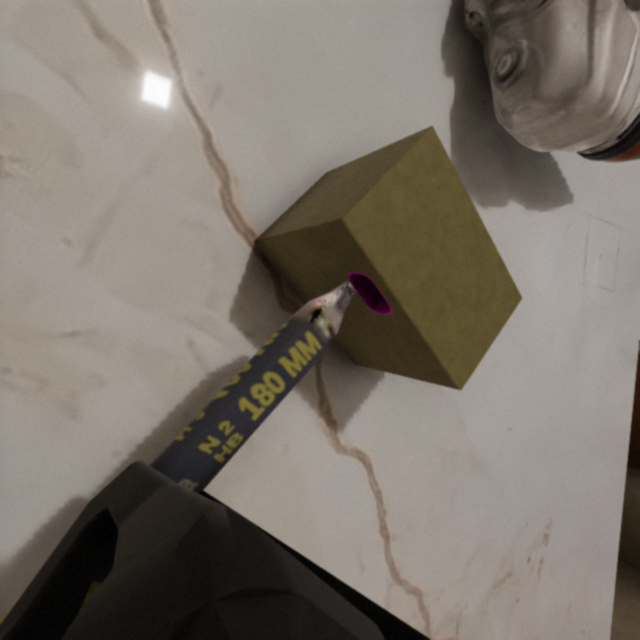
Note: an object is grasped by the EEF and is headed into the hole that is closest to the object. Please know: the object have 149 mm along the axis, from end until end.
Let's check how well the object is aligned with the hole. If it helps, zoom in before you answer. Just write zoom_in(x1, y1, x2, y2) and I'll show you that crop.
zoom_in(180, 120, 460, 400)
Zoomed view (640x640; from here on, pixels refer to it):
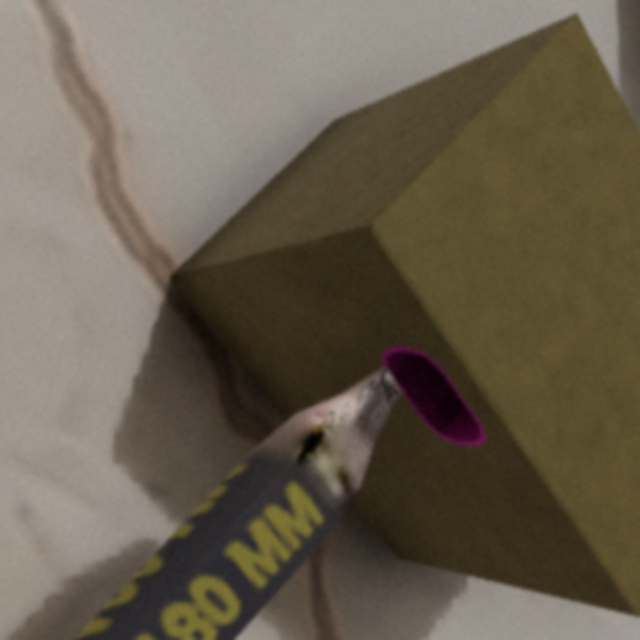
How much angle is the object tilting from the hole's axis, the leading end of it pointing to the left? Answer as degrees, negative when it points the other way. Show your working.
Leading end at [391, 380]
30 mm back along its center line: [226, 560]
If it were straight, that would be at [231, 563]
The difference has a component of 5.6 px to the left
At about 8.96 px/mm, that's 5.6 / 8.96 = 0.6 mm
Its rear end leans asin(0.6 / 30) = 1° that way, so its leading end points to the right
Answer: -1
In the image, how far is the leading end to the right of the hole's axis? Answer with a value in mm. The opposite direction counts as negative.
-5.5
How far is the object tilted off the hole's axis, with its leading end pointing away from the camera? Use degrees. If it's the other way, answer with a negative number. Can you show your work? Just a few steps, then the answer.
If it were straight, the object would be seen about 64° from end-on
It's seen about 65° from end-on
Its rear end leans 65 - 64 = 1° further from the camera, so its leading end points nearer to the camera
Answer: -1
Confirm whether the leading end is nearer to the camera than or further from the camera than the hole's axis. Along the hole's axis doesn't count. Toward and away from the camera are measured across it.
Nearer
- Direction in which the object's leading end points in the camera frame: [0.64, -0.70, 0.32]
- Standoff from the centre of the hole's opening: 6.7 mm
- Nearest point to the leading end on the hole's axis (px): [403, 432]
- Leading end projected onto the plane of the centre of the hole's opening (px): [423, 343]
